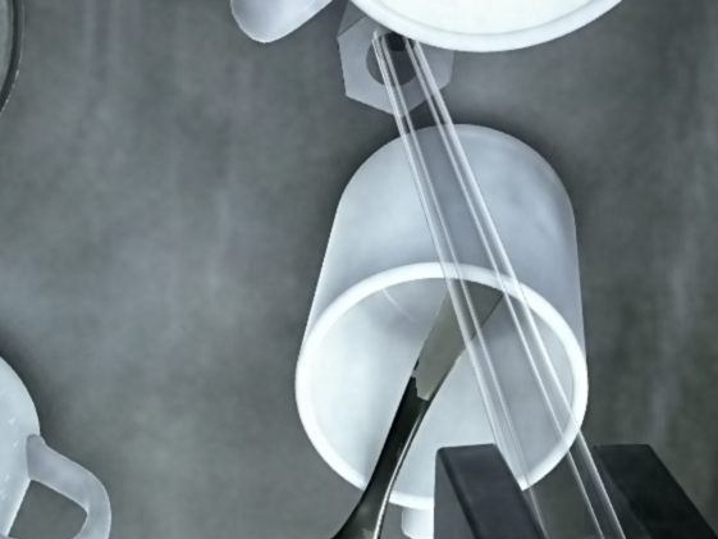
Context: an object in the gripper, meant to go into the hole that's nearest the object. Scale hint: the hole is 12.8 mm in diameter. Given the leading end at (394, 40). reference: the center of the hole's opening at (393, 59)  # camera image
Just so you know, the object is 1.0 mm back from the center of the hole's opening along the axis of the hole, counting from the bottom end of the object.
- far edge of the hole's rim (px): (387, 86)
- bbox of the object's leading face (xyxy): [372, 18, 415, 62]
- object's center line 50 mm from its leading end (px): (418, 108)
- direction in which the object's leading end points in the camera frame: [0.02, -0.55, 0.84]
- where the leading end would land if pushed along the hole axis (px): (394, 38)
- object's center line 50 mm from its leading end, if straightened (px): (376, 120)
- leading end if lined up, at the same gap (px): (393, 61)
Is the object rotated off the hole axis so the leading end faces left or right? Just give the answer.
left
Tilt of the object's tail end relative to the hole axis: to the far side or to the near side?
near side
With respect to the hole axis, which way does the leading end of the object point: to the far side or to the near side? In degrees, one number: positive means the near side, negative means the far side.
-5
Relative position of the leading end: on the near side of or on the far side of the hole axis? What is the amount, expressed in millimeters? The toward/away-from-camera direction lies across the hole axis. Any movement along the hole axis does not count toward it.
near side, 5 mm
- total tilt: 10 degrees
